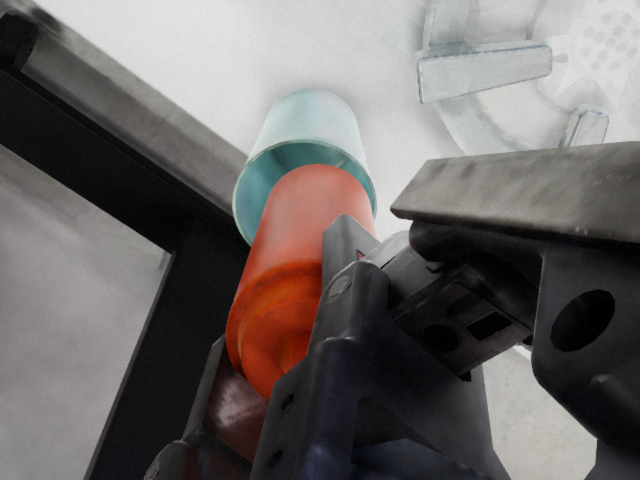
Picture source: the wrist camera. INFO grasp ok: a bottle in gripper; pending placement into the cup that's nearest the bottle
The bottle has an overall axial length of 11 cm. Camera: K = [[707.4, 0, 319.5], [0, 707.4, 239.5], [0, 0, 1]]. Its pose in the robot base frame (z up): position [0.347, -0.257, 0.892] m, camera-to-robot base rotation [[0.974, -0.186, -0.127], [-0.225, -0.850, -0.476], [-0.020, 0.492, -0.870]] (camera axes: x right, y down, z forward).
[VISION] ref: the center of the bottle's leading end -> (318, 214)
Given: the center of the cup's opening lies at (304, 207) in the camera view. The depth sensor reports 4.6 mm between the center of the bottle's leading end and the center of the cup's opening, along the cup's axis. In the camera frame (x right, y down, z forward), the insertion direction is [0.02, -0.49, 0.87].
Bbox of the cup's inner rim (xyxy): [235, 143, 373, 266]
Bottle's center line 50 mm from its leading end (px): (314, 276)
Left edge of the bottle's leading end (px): (265, 211)
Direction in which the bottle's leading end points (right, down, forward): [0.02, -0.34, 0.94]
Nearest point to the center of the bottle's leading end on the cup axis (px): (303, 214)
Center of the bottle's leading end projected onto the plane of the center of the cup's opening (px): (318, 208)
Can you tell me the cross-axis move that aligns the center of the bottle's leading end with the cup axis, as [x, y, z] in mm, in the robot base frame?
[-4.5, 1.1, 0.0]
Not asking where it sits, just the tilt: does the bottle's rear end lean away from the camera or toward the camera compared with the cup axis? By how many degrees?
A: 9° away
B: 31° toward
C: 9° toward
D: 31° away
C
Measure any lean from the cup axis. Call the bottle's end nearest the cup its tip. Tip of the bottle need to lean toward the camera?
Yes
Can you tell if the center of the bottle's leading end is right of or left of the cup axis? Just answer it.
Right
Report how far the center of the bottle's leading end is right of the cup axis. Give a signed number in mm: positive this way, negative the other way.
5
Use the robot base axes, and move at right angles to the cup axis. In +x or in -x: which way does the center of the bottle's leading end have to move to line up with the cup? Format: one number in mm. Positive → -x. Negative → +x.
4
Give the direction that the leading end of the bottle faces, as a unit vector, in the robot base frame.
[-0.04, -0.16, -0.99]
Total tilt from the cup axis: 9°
